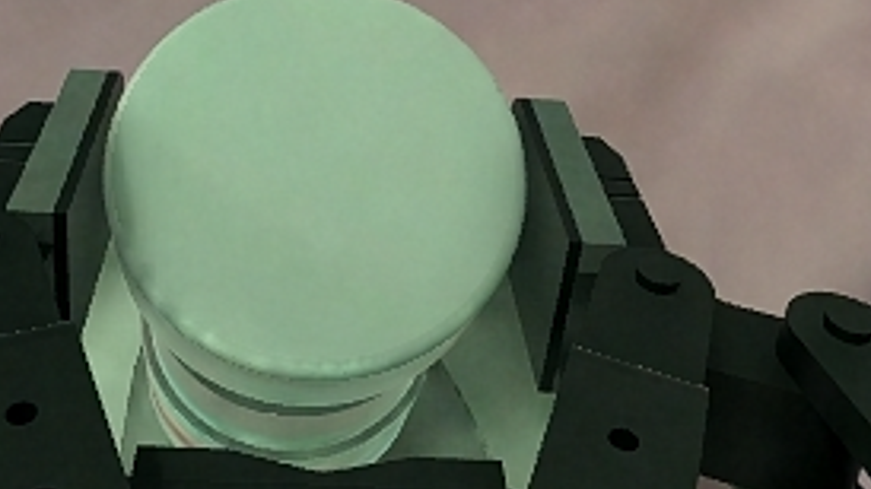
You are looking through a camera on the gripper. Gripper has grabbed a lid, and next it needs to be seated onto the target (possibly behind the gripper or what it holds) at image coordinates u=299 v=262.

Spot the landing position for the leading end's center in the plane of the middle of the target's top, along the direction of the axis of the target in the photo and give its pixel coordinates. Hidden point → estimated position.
(305, 237)

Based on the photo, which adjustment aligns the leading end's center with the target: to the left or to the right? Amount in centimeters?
left, 0.04 cm

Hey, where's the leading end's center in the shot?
(310, 208)

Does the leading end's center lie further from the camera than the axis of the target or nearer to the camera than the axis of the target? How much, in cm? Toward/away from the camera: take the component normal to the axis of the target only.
further, 0.43 cm

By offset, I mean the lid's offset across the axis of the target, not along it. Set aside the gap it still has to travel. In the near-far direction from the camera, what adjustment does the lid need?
Move it nearer the camera.

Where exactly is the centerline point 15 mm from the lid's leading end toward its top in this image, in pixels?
(317, 170)

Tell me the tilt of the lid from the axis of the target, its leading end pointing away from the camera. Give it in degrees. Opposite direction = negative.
7

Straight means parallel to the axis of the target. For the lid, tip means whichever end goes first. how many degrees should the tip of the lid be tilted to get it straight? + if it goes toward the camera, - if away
+7°

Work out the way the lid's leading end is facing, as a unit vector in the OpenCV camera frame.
[-0.10, 0.48, 0.87]

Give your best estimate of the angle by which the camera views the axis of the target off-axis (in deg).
24°
